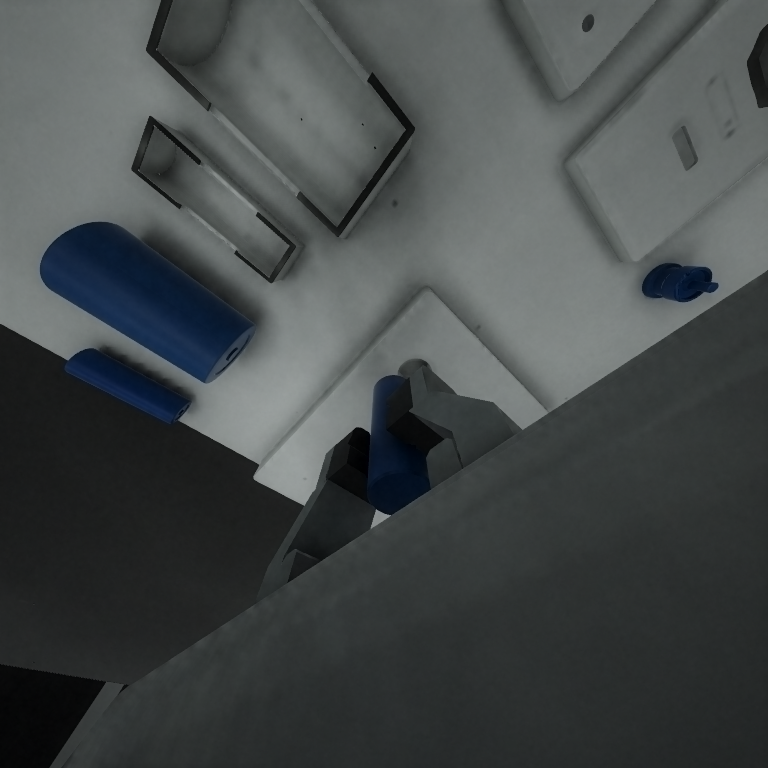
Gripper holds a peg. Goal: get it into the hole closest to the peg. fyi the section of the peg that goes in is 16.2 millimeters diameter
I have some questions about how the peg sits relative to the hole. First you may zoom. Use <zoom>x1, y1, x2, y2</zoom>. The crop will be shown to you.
<zoom>290, 320, 490, 520</zoom>
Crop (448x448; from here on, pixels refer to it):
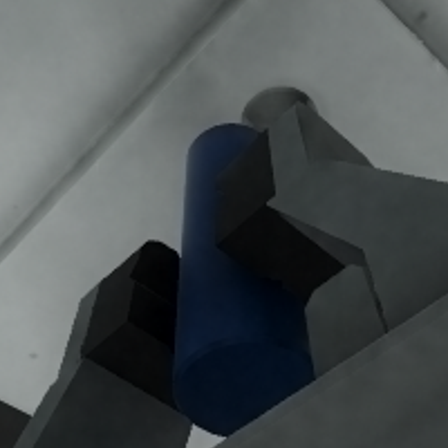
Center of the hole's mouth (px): [279, 122]
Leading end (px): [230, 161]
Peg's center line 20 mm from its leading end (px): [235, 227]
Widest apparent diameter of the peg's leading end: 89 px
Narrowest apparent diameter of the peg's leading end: 77 px
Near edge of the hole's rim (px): [274, 87]
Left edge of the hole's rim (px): [241, 129]
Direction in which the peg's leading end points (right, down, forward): [-0.01, -0.47, 0.88]
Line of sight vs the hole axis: 27.4°
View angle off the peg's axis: 30.0°
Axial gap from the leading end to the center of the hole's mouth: 21 mm

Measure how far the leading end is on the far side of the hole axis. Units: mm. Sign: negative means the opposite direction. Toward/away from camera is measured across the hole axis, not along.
-4

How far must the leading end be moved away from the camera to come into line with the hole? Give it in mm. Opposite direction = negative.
+4
